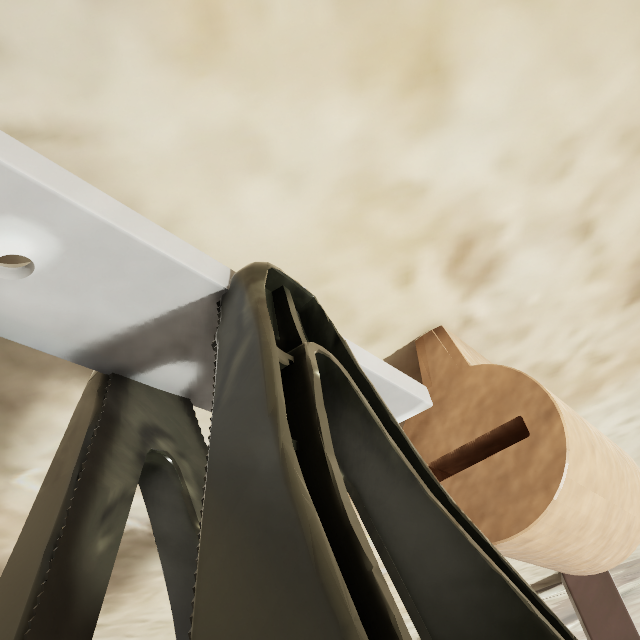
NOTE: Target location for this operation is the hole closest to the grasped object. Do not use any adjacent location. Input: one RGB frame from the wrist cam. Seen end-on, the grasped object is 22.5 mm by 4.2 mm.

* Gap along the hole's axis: 26.1 mm
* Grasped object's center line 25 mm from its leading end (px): (304, 387)
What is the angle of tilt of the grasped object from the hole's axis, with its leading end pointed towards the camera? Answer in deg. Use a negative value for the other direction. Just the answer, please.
-3
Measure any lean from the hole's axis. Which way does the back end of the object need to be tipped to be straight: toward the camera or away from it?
The back end needs to be tipped away from the camera.
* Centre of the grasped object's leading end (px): (379, 422)
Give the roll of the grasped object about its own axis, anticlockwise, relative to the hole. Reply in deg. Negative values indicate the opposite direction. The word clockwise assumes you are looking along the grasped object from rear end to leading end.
-2
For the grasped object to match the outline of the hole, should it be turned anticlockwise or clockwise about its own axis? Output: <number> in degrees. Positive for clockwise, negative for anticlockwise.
-2
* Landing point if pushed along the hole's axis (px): (442, 452)
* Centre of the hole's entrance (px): (476, 450)
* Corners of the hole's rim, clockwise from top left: (425, 464), (521, 414), (530, 435), (433, 485)
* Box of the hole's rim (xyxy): [425, 414, 530, 485]
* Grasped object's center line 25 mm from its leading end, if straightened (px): (299, 384)
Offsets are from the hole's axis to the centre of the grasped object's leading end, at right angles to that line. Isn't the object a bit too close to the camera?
No
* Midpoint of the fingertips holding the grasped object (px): (201, 330)
